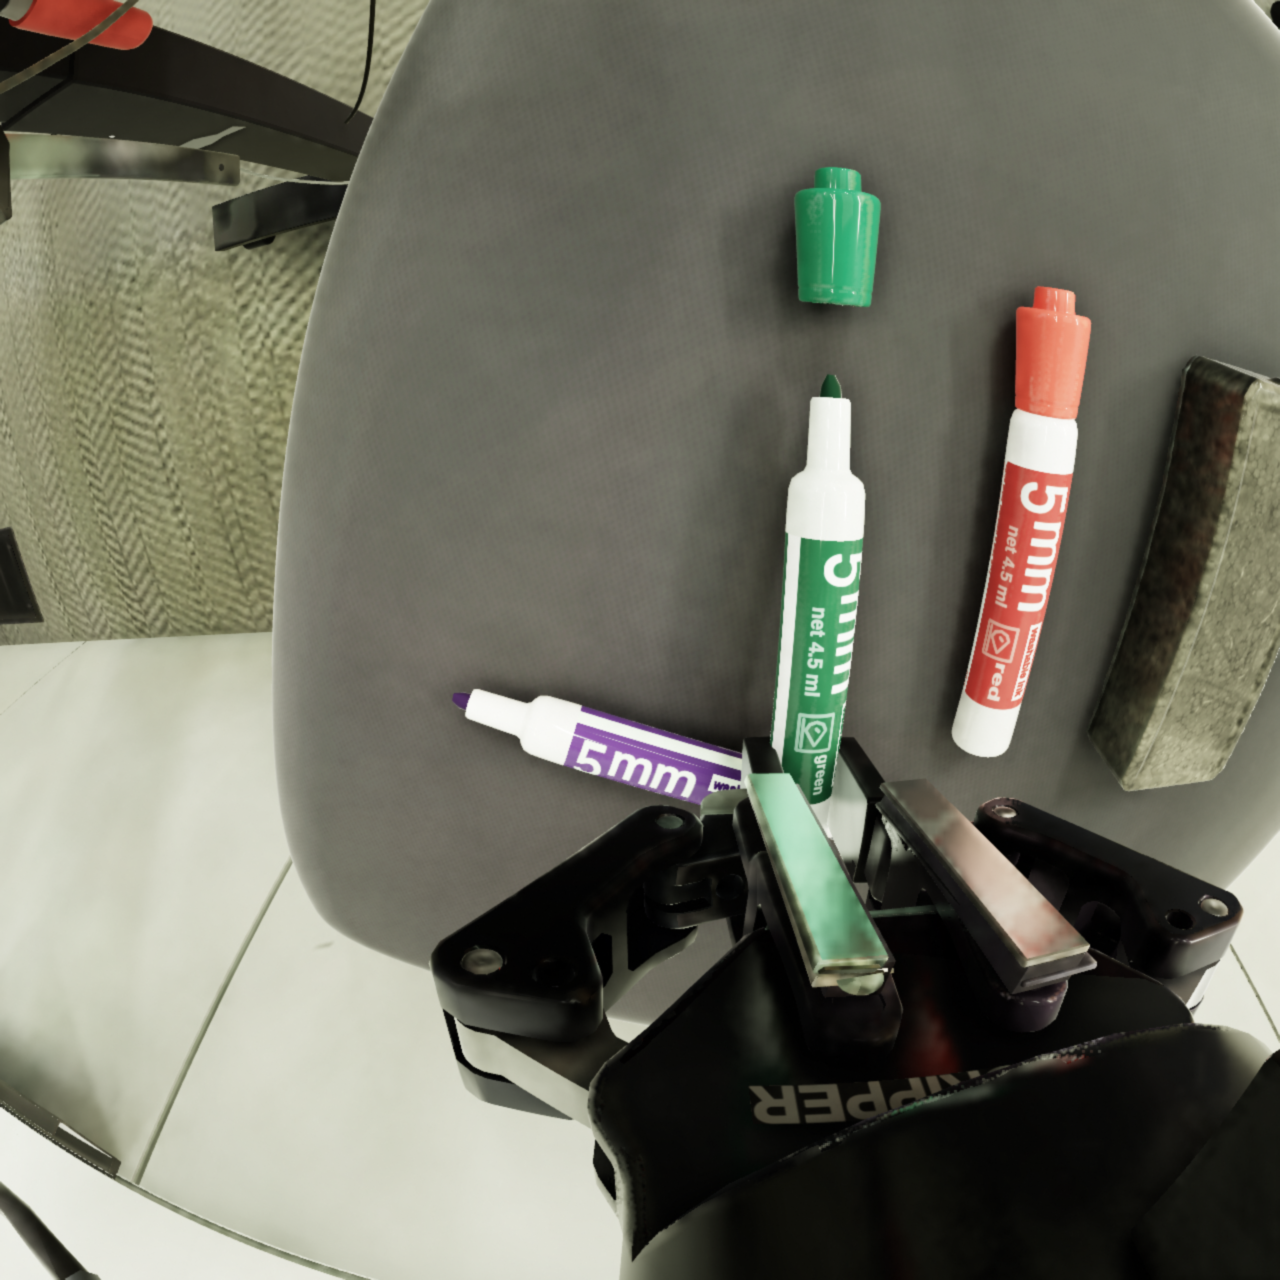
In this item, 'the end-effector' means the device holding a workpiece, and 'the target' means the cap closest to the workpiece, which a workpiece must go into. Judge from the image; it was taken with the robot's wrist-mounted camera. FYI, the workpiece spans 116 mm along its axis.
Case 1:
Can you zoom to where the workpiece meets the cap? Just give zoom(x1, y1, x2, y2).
zoom(670, 250, 950, 530)
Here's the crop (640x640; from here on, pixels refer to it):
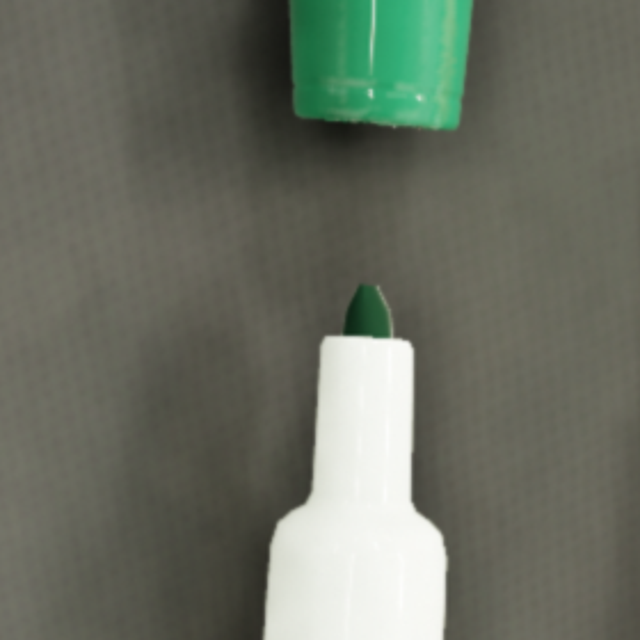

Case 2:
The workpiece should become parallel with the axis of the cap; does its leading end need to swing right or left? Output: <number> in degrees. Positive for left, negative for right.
-2

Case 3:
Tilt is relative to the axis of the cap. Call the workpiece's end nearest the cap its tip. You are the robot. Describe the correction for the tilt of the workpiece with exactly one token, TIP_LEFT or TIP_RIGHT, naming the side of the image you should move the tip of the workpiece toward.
TIP_RIGHT

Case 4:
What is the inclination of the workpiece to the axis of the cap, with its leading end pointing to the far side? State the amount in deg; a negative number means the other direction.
9

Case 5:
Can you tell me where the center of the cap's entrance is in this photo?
(376, 123)

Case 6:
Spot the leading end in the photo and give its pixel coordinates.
(368, 285)

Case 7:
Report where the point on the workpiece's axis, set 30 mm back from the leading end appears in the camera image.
(356, 596)

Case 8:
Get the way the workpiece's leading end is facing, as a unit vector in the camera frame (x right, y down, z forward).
[0.00, -0.94, -0.34]

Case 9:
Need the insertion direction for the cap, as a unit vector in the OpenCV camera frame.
[0.00, -0.87, -0.49]

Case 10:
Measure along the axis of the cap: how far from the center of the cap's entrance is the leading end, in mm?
16 mm

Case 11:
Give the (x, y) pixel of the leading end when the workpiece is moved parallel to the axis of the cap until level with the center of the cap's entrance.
(377, 123)

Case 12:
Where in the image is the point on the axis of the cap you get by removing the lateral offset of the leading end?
(367, 283)
